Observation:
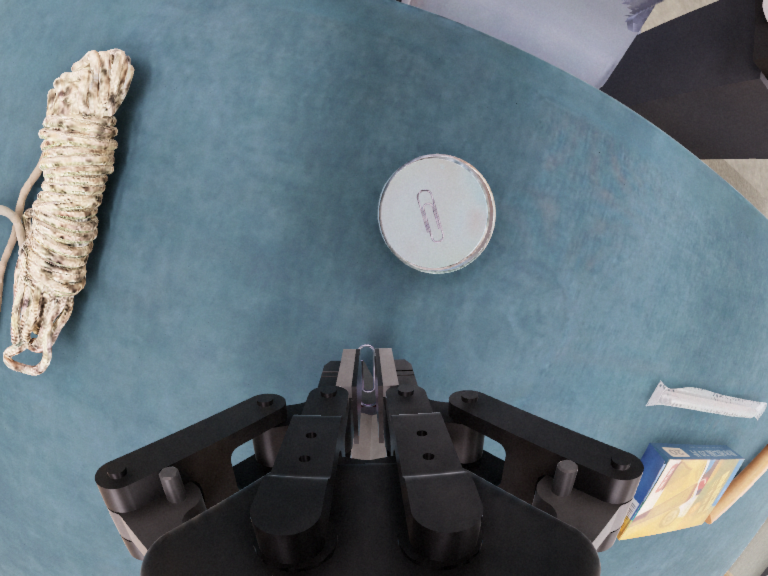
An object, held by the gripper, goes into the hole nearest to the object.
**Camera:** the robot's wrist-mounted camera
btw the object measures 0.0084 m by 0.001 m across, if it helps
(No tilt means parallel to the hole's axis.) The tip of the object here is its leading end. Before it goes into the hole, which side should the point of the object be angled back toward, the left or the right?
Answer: It should be angled back toward the left.

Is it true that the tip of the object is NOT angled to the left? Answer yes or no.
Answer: yes

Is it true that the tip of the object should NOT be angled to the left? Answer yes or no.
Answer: no

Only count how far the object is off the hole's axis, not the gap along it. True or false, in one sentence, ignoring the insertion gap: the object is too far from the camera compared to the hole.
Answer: False, it is not too far from the camera.

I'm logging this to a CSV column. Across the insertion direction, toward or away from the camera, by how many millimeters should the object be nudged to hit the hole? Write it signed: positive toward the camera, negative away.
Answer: -1.5

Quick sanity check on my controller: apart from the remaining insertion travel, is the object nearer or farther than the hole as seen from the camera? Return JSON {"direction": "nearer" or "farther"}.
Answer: {"direction": "nearer"}
